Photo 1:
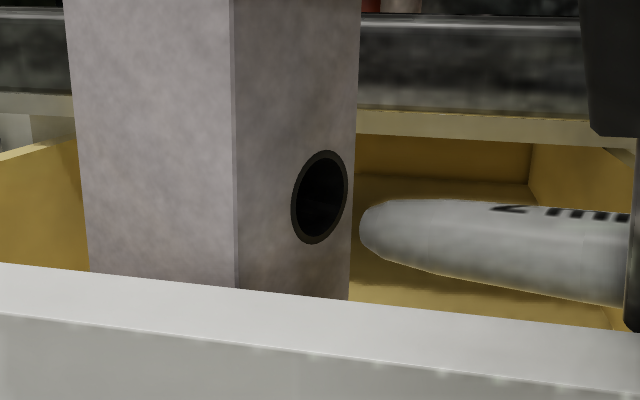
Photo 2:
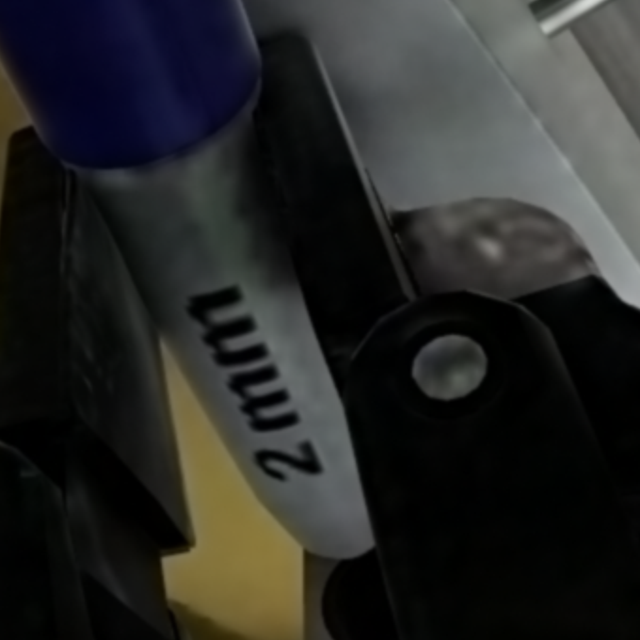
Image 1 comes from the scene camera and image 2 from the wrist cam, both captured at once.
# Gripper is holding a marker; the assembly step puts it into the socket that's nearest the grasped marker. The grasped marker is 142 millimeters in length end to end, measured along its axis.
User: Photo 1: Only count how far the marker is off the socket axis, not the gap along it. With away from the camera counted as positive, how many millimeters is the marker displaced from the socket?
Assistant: 8 mm
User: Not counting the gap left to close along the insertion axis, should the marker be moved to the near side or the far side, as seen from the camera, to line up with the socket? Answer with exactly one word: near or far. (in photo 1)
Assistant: near
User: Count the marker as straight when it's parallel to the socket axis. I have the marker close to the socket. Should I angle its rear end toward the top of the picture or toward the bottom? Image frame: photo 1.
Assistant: Bottom
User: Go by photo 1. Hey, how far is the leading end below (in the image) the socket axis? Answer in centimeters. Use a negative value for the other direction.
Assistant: +0.4
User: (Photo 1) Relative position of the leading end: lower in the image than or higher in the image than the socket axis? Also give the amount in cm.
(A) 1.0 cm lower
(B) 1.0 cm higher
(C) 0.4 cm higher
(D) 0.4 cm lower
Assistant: D
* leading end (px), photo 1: (368, 226)
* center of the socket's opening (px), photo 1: (321, 197)
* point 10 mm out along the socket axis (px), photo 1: (354, 205)
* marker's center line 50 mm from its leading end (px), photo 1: (580, 254)
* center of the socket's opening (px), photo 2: (401, 596)
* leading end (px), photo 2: (348, 529)
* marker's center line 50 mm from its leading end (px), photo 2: (249, 332)
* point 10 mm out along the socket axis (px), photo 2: (388, 566)
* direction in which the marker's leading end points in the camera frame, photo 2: [0.19, 0.72, 0.67]
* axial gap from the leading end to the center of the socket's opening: 1.1 cm
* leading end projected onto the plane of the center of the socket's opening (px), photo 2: (363, 564)
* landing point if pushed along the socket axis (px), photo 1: (332, 217)
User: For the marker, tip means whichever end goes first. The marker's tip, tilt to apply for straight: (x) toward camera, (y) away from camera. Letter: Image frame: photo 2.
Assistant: x
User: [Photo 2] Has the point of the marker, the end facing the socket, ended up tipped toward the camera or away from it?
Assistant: Away from it
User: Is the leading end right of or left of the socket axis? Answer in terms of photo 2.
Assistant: left
